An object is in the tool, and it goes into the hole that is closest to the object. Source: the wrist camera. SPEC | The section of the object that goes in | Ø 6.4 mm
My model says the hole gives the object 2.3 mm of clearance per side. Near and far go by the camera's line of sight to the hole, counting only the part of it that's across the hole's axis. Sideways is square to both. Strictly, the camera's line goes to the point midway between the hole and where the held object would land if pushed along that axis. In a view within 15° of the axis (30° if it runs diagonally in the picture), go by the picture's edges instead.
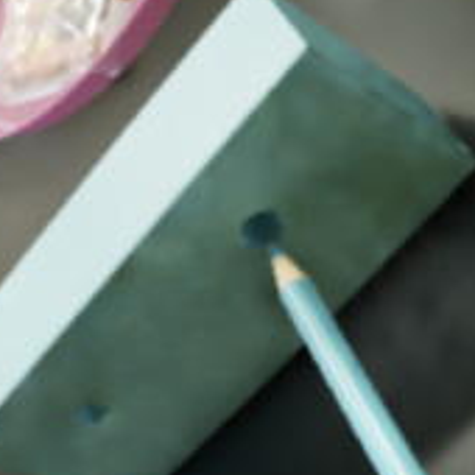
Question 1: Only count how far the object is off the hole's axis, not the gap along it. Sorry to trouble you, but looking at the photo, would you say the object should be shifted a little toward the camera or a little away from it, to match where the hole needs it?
away

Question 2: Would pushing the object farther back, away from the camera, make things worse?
No

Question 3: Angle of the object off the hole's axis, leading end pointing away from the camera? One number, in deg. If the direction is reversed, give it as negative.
0

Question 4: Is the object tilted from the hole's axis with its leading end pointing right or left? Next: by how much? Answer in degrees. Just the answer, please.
0°

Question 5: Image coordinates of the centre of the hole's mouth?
(262, 229)

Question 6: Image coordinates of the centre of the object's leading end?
(270, 244)

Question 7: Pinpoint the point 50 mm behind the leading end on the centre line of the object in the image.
(372, 423)

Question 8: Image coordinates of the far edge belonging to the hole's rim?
(270, 243)

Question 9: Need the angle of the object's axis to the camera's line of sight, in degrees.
49°

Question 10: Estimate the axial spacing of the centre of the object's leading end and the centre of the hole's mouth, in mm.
7.5 mm

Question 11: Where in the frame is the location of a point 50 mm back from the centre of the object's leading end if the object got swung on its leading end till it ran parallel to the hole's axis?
(372, 422)
